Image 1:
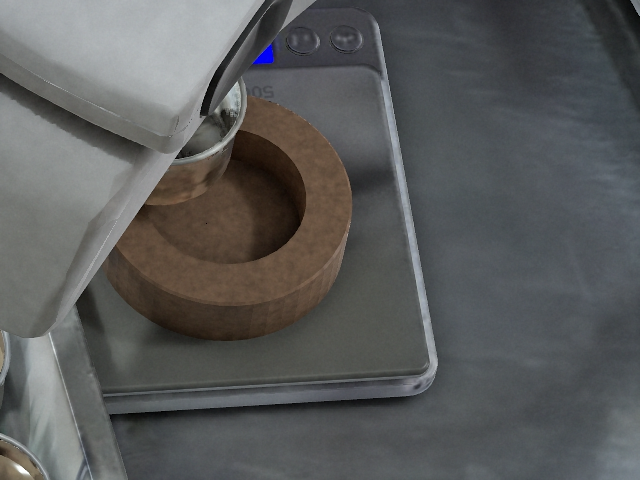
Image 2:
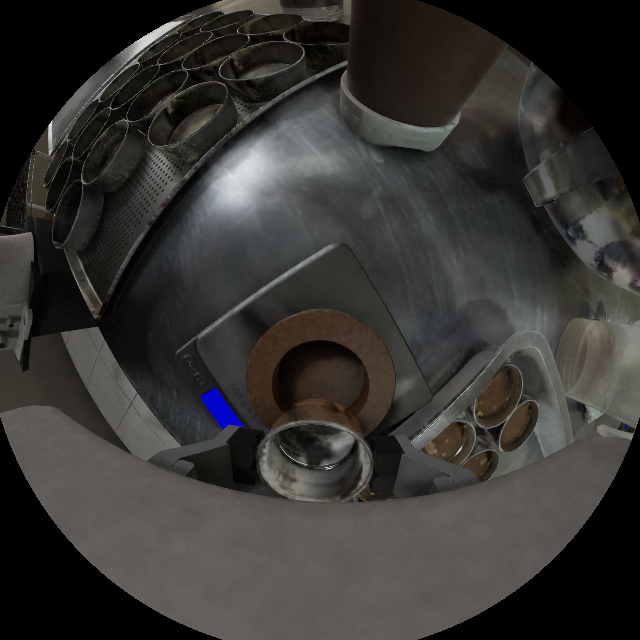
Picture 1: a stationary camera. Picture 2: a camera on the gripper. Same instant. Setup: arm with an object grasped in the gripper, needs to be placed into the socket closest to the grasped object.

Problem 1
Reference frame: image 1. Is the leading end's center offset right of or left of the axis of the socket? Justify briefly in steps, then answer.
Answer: Leading end at [156, 145], socket at [225, 194]
Gap along the axis ≈ 5.8 mm
Pushed straight in, it lands at [155, 157]
Its miss has a component of 73.5 px left
Scale that way ≈ 3.81 px/mm
Offset = 73.5 / 3.81 = 19.3 mm
So: Left
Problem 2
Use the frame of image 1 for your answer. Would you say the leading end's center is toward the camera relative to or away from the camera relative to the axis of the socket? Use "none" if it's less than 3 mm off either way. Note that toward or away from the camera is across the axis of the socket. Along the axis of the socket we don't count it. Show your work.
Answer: Image 1: leading end at [156, 145], socket at [225, 194]
Image 2: leading end at [316, 436], socket at [320, 388]
Let g be the gap along the axis, d the offset away from image 1's camera, and s the offset to the right in image 1
s ≈ -19.3 mm
In image 1 it looks 10.3 mm out along the axis: 0.56 g + 0.83 d + 0.02 s = 10.3
In image 2 it looks 0.0 mm across the axis (right is positive): -0.91 d - 0.42 s = 0.0
Solving: g = 5.9 mm, d = 8.9 mm
So: Away
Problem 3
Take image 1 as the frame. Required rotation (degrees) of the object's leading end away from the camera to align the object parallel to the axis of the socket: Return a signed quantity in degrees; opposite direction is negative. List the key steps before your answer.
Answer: If it were straight, the object would be seen about 35° from end-on
It's seen about 34° from end-on
Its tail end leans 35 - 34 = 1° toward the camera, so its leading end points away from the camera
So: -1
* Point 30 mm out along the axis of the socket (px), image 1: [234, 129]
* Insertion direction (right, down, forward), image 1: [-0.11, 0.54, 0.84]
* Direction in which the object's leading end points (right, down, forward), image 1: [-0.12, 0.52, 0.84]
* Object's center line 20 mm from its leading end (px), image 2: [314, 464]
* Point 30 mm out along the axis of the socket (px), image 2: [317, 423]
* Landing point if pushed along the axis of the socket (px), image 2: [316, 429]
